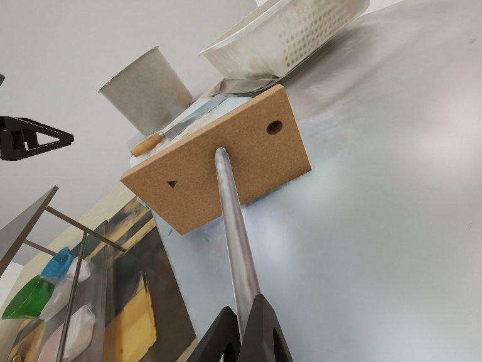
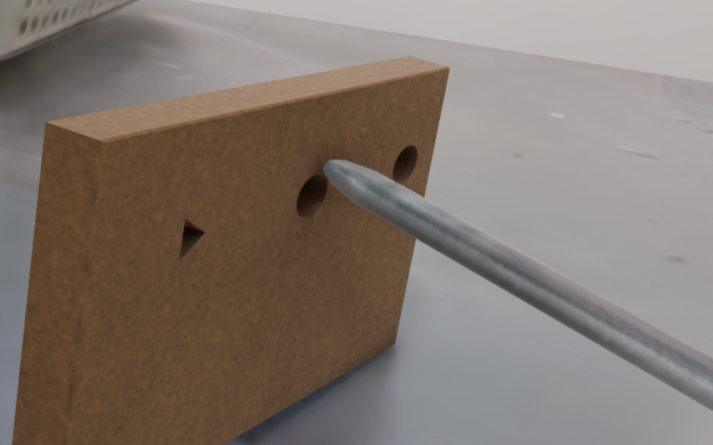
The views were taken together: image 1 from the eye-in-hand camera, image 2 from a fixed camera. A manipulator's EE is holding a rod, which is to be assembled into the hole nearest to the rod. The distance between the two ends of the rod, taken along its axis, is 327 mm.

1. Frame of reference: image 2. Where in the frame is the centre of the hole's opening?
(312, 196)
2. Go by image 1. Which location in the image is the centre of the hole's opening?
(221, 156)
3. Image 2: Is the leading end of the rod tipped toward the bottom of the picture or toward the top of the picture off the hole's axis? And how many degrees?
Up, 10°
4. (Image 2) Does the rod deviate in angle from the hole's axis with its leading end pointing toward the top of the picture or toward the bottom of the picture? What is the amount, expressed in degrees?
Up, 10°
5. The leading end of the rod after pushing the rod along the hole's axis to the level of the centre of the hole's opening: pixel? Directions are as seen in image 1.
(219, 148)
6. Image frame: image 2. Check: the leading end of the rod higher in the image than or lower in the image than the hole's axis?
Higher
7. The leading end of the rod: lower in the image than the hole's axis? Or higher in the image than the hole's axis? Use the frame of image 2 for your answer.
Higher
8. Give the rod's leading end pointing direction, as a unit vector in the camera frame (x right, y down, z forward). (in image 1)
[-0.19, -0.69, 0.69]
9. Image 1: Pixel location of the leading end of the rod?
(220, 149)
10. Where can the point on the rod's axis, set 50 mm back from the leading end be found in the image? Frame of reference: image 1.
(226, 182)
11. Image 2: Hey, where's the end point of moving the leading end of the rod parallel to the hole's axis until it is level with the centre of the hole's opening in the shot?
(322, 163)
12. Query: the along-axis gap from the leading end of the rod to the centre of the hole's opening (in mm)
2.1 mm
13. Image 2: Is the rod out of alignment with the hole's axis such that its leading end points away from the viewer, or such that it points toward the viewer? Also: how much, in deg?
Away, 1°
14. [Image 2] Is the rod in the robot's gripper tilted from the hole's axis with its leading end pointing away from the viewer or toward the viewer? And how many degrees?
Away, 1°
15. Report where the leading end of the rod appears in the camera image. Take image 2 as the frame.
(328, 165)
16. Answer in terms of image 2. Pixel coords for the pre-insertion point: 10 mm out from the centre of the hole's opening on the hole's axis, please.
(340, 205)
